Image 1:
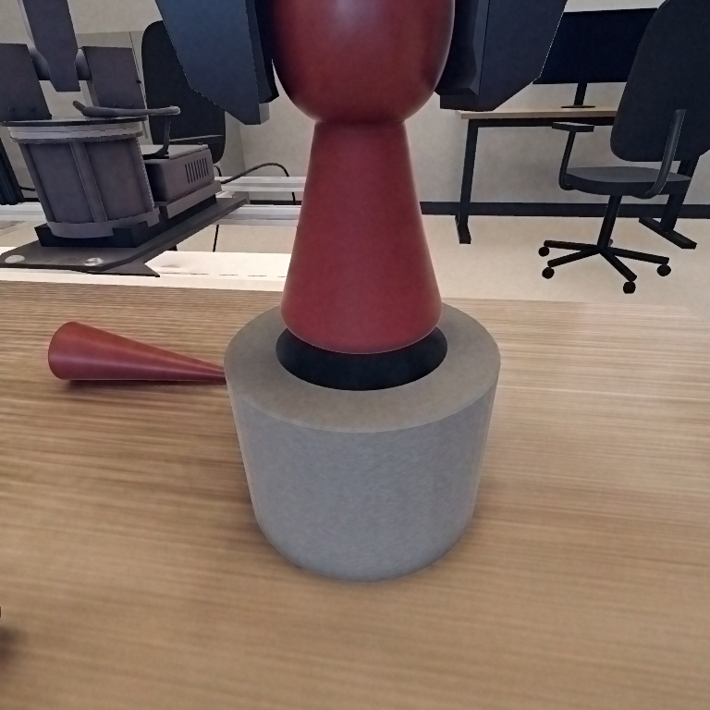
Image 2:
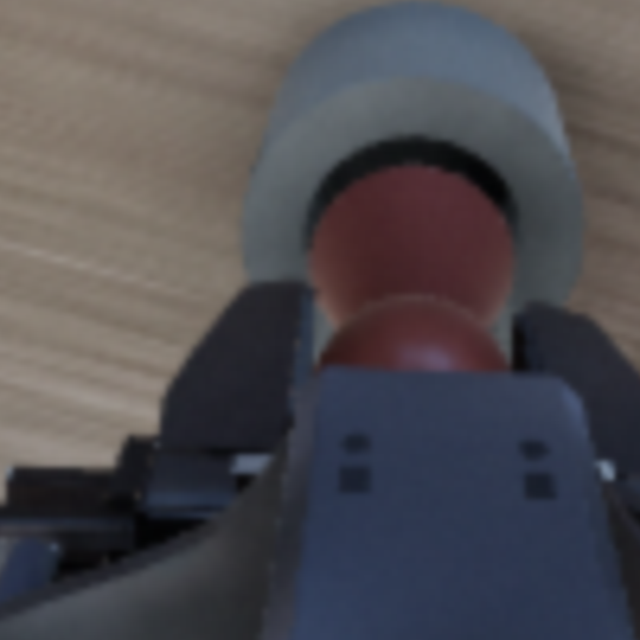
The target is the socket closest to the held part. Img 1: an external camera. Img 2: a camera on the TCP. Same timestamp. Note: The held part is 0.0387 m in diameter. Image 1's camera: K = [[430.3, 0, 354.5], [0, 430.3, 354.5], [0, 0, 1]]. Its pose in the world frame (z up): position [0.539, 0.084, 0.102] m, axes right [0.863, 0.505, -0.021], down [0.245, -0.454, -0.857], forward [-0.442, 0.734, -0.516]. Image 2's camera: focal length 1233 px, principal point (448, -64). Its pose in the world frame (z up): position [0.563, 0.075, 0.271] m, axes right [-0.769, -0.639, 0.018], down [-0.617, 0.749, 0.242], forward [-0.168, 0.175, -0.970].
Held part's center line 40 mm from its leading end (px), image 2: (409, 364)
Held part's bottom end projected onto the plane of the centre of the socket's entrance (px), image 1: (361, 341)
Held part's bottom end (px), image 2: (412, 258)
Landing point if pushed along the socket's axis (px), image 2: (412, 238)
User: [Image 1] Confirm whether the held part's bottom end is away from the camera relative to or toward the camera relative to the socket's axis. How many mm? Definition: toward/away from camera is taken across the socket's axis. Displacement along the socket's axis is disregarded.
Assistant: Toward, 0.1 mm
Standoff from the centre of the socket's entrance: 8.1 mm
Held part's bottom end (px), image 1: (361, 312)
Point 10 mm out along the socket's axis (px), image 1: (360, 305)
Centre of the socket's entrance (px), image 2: (413, 238)
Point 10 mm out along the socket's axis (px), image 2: (412, 263)
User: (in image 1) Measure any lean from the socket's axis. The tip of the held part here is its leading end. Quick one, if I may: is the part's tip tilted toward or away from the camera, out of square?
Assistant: Away
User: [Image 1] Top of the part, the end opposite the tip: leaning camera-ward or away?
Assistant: Camera-ward
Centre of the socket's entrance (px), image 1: (361, 341)
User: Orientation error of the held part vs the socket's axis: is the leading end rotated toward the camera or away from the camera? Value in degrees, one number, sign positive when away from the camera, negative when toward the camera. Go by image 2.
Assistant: 5
